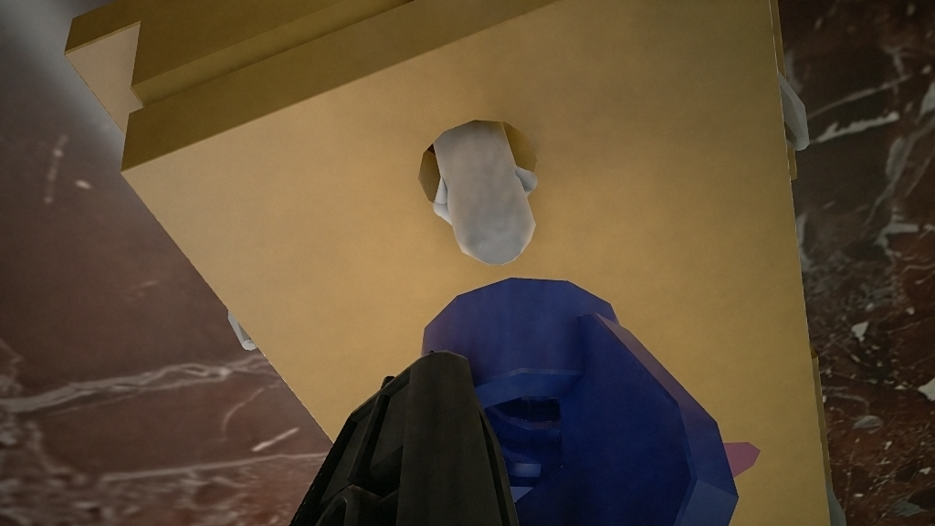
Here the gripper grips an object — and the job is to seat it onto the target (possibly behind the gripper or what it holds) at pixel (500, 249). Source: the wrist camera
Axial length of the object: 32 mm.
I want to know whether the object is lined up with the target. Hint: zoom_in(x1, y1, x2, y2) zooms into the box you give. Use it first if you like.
zoom_in(310, 106, 730, 526)
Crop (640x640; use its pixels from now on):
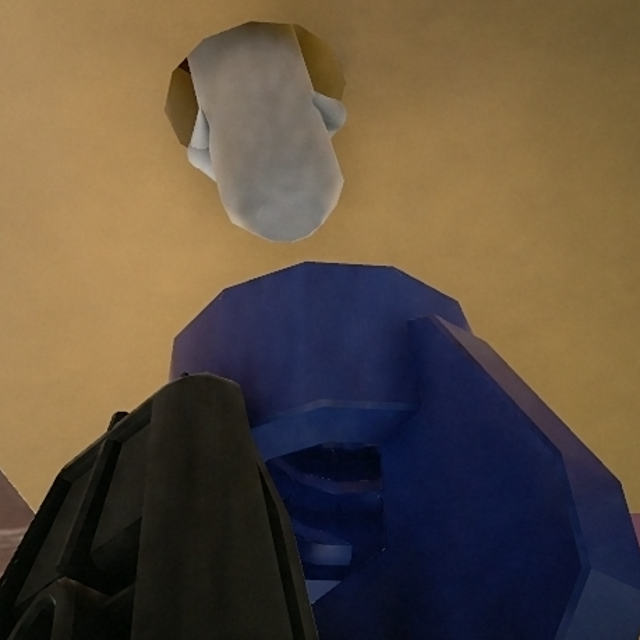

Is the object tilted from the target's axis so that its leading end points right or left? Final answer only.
right

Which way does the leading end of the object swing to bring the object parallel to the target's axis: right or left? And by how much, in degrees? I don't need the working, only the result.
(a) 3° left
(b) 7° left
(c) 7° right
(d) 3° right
b
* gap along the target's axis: 1.21 cm
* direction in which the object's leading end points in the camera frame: [-0.04, -0.68, 0.73]
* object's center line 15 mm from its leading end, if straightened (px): x=373, y=550

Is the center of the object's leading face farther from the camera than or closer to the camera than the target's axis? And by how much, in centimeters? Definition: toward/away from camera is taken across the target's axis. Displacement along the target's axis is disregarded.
farther, 0.30 cm

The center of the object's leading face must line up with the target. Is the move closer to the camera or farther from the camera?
closer

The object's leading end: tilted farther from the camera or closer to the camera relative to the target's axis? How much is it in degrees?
farther, 2°
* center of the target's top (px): x=290, y=218

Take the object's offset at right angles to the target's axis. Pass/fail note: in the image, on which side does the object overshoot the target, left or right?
Left

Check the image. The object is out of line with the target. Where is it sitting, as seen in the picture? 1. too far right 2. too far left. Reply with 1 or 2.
2
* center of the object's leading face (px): x=322, y=368
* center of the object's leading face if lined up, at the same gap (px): x=324, y=338
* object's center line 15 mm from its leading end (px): x=343, y=551
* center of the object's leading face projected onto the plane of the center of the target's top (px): x=289, y=248
